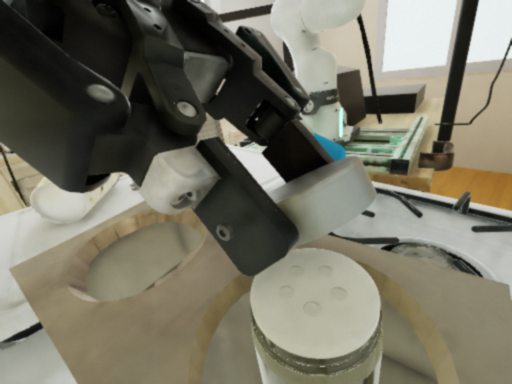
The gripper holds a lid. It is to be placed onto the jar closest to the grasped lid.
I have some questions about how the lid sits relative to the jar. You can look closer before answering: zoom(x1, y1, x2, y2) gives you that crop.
zoom(180, 94, 470, 384)
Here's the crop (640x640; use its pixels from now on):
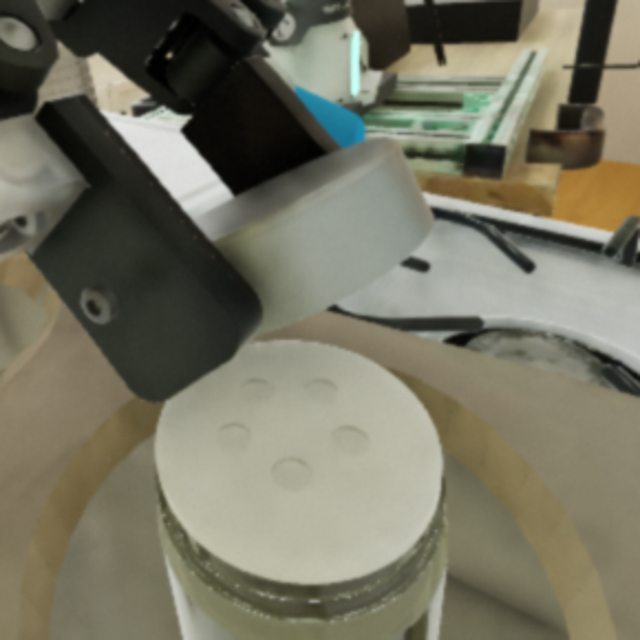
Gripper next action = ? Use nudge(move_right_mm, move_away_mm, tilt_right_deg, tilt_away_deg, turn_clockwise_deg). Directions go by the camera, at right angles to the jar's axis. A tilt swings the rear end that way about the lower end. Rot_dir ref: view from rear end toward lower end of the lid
nudge(-1.6, -17.1, 22, -17, 0)
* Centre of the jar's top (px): (289, 424)
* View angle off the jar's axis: 43°
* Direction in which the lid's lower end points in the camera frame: [0.45, 0.89, 0.06]
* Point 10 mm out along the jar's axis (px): (285, 370)
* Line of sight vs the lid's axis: 76°
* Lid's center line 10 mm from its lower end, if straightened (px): (288, 217)
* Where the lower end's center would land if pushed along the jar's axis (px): (295, 346)
